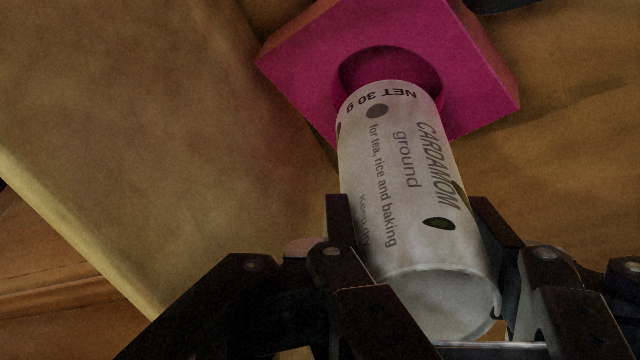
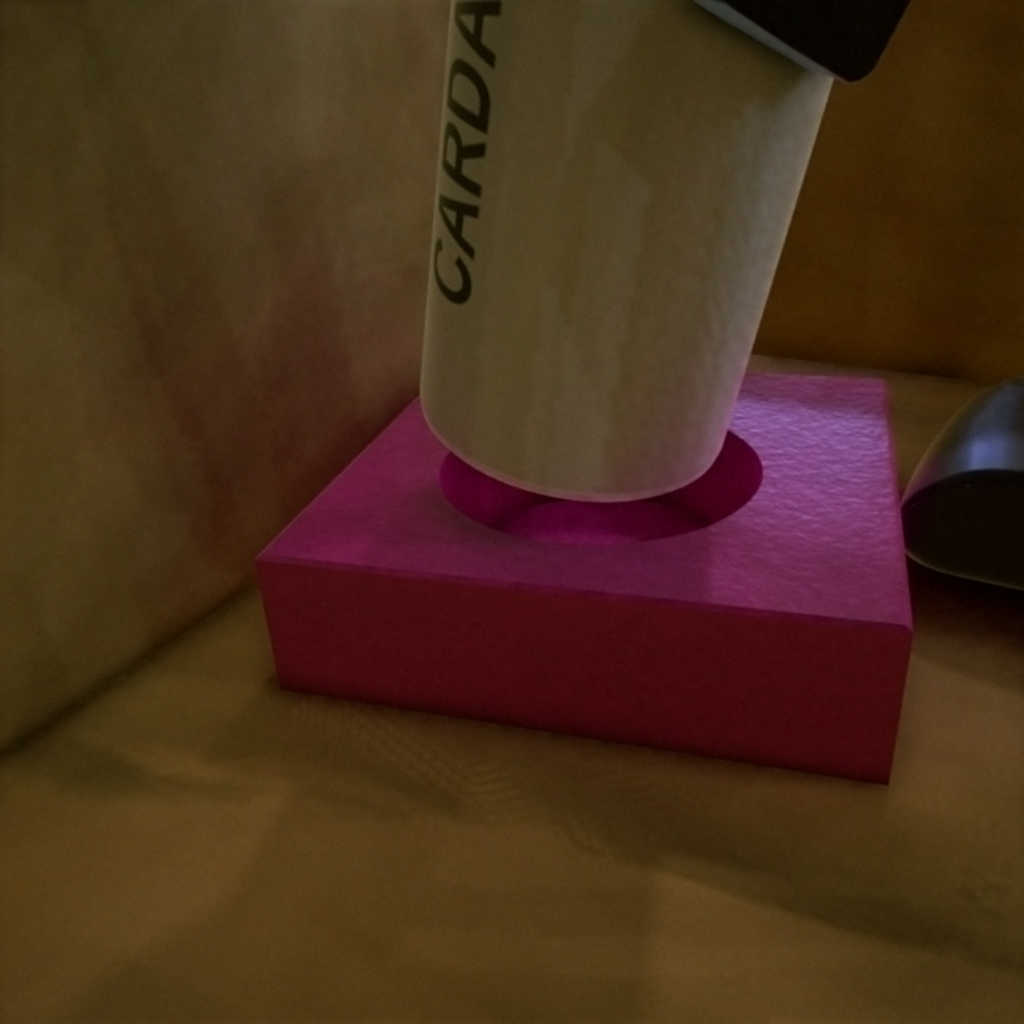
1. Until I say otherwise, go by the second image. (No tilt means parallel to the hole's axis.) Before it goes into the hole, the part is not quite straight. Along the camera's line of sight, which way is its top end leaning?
Toward the camera
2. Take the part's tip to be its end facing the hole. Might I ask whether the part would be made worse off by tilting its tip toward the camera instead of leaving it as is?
No
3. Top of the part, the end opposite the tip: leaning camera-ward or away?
Camera-ward
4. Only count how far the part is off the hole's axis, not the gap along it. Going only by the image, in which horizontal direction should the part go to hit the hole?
Rightward
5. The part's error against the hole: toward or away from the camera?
Toward
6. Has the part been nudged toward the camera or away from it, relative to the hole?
Toward it
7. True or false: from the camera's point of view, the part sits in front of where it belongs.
True
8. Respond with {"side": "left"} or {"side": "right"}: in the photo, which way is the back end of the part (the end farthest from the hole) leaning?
{"side": "right"}
